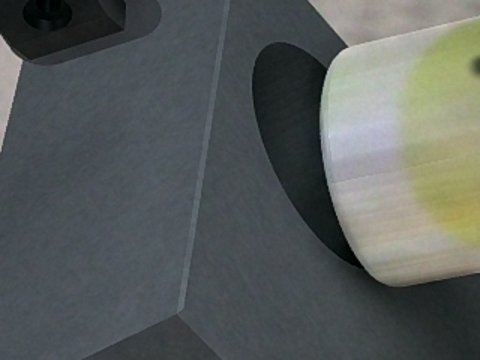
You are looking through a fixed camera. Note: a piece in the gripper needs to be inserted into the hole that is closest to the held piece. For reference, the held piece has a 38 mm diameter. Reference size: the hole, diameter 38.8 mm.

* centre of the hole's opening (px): (326, 154)
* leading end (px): (366, 168)
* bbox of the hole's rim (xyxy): [252, 42, 398, 269]
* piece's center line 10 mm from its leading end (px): (426, 156)
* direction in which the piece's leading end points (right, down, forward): [-0.85, 0.17, 0.49]
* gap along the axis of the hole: 4 mm
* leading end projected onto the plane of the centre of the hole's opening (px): (343, 180)
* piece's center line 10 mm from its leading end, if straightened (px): (420, 142)
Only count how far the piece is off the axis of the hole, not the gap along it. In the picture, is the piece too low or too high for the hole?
It's too low in the picture.
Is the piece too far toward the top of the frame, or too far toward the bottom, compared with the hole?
Too far toward the bottom
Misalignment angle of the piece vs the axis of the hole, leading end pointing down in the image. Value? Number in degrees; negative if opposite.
-13.6
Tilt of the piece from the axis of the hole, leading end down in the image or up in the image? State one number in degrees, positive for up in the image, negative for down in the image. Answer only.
13.6
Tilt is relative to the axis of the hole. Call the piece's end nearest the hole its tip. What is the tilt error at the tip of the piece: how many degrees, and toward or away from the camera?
2.1° toward the camera
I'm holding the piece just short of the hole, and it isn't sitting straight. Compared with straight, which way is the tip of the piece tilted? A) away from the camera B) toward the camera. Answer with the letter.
B
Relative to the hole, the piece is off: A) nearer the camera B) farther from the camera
B
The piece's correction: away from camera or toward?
Toward the camera.
